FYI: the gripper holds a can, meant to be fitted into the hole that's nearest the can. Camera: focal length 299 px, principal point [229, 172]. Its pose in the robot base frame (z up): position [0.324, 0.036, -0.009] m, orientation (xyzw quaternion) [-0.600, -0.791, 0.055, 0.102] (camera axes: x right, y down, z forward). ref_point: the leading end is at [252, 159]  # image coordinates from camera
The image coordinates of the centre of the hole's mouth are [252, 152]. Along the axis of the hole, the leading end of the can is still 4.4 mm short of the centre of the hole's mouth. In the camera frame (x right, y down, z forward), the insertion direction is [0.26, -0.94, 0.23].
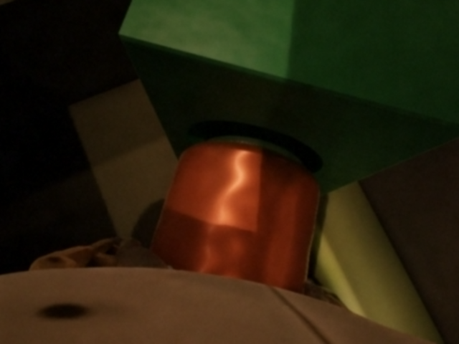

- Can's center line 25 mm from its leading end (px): [239, 210]
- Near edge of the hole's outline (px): [259, 126]
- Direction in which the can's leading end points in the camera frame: [0.25, -0.92, 0.31]
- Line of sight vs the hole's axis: 72°
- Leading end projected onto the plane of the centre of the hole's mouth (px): [254, 151]
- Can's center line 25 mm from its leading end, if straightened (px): [238, 210]
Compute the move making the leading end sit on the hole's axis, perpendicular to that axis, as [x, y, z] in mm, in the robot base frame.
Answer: [0.0, -0.4, -3.0]
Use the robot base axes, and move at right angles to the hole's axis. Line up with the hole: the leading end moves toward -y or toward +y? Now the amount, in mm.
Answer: 0.4 mm -y
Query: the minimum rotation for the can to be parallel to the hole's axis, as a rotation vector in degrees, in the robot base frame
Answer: [0, 5, 0]
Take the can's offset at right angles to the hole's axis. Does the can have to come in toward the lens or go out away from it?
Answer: out
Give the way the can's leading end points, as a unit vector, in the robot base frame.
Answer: [-1.00, 0.00, -0.09]
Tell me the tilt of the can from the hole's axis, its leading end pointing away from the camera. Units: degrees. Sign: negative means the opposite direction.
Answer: +5
